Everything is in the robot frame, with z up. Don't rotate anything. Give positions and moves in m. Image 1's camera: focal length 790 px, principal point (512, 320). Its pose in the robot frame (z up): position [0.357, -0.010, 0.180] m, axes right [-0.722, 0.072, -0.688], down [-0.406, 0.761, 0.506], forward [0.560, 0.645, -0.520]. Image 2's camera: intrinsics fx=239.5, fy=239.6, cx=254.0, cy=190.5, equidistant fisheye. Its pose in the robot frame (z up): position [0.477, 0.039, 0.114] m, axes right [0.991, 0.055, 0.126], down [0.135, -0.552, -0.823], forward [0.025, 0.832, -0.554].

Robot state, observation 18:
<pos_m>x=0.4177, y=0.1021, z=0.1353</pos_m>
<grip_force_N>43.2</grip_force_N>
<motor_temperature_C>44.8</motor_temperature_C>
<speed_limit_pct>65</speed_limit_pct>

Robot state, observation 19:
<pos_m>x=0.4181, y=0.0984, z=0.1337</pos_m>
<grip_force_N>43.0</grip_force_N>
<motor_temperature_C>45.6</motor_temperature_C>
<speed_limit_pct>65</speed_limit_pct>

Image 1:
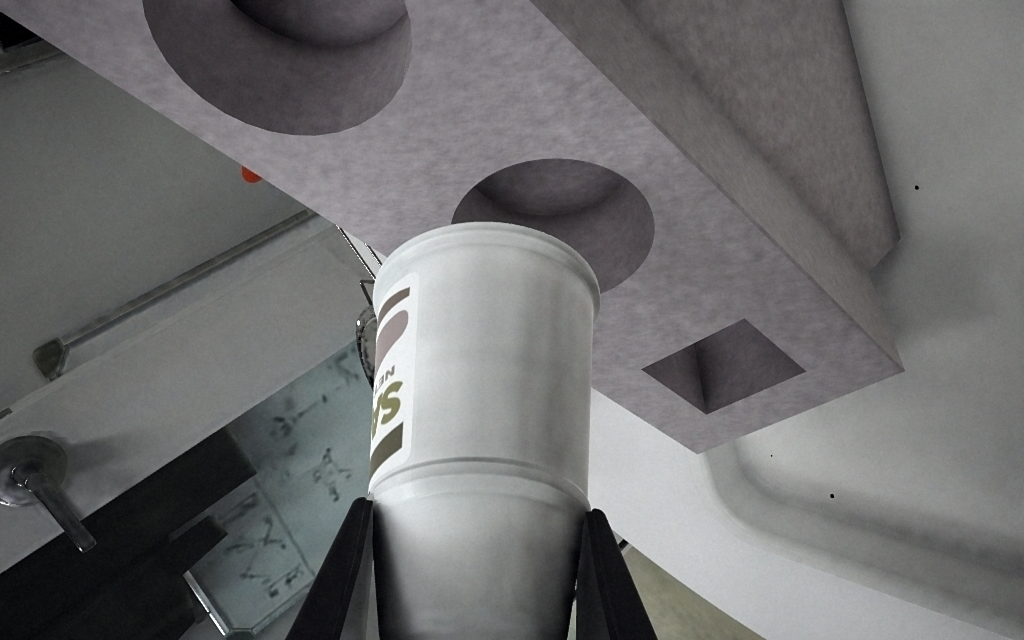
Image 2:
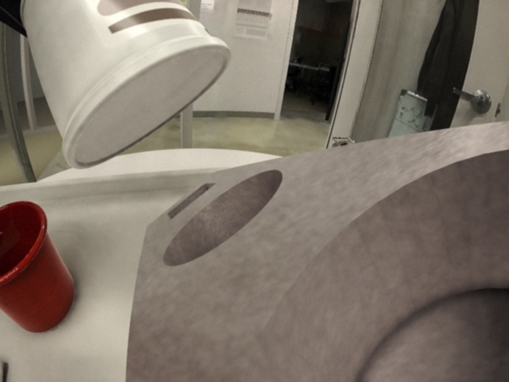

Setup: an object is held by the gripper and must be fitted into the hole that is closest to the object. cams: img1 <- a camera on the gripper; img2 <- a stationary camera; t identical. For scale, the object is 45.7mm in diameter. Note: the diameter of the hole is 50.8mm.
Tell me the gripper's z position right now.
0.1337
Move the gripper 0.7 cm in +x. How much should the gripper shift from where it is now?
x=0.0070, y=0.0000, z=0.0000
